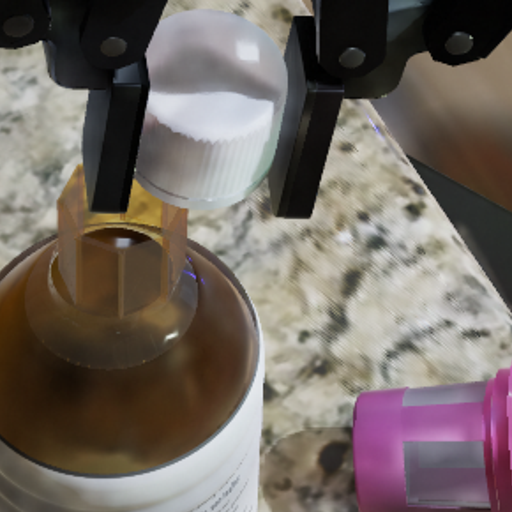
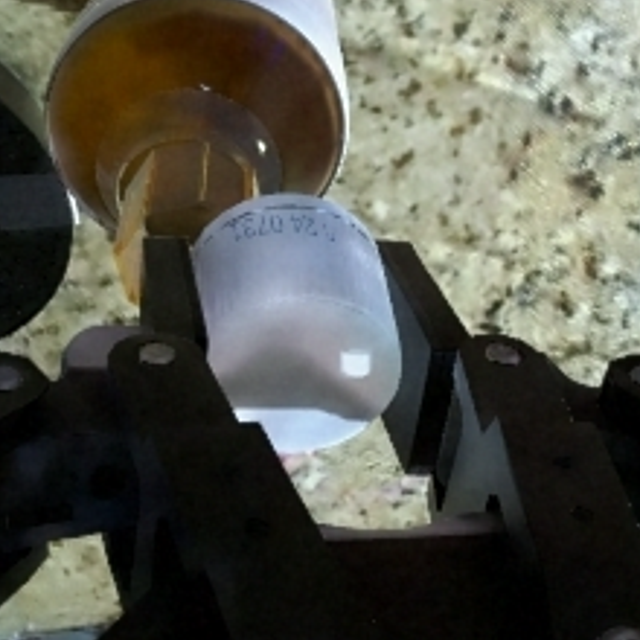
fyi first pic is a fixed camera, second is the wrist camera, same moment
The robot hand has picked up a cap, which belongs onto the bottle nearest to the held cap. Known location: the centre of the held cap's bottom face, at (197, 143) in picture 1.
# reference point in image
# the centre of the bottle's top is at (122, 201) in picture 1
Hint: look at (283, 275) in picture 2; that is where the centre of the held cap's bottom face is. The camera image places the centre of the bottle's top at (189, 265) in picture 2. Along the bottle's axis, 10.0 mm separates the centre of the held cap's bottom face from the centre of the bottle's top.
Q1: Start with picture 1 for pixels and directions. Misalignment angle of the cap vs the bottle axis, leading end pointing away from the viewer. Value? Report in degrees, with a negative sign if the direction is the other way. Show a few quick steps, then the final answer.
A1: Leading end at (197, 143)
20 mm back along its center line: (206, 85)
If it were straight, that would be at (200, 78)
The difference has a component of 7.1 px toward the viewer
At about 4.08 px/mm, that's 7.1 / 4.08 = 1.7 mm
Its tail end leans asin(1.7 / 20) = 5° that way, so its leading end points away from the viewer
So: 5
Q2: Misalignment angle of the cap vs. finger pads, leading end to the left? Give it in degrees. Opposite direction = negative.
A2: -4
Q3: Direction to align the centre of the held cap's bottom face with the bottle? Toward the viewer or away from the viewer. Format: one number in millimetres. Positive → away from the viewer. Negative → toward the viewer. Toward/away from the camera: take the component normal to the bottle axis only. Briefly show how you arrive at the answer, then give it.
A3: Picture 1: leading end at (197, 143), bottle at (122, 201)
Picture 2: leading end at (283, 275), bottle at (189, 265)
Let g be the gap along the axis, d the offset away from picture 1's camera, and s the offset to the right in picture 1
s ≈ 14.4 mm
In picture 1 it looks 11.4 mm out along the axis: 0.6 g + 0.8 d - 0.02 s = 11.4
In picture 2 it looks 0.0 mm out along the axis: 0.52 g - 0.85 d + 0.06 s = 0.0
Solving: g = 10.0 mm, d = 7.1 mm
So: -7.1
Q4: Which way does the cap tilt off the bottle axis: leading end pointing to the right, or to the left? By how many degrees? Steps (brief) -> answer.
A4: Leading end at (197, 143)
20 mm back along its center line: (206, 85)
If it were straight, that would be at (200, 78)
The difference has a component of 7.0 px to the right
At about 5.28 px/mm, that's 7.0 / 5.28 = 1.3 mm
Its tail end leans asin(1.3 / 20) = 4° that way, so its leading end points to the left
So: Left, 4°
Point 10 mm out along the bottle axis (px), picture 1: (122, 170)
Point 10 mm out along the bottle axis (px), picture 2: (185, 297)
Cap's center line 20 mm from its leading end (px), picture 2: (292, 361)
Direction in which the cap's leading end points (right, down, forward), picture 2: [0.06, -0.58, 0.81]
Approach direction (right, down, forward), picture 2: [0.11, -0.50, 0.86]
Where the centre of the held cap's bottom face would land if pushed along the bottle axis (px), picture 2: (282, 243)
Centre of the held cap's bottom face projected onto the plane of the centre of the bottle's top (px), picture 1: (195, 174)
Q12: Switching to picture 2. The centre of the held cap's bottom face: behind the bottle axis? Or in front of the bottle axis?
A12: In front
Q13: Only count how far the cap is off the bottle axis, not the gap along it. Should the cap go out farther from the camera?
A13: Yes
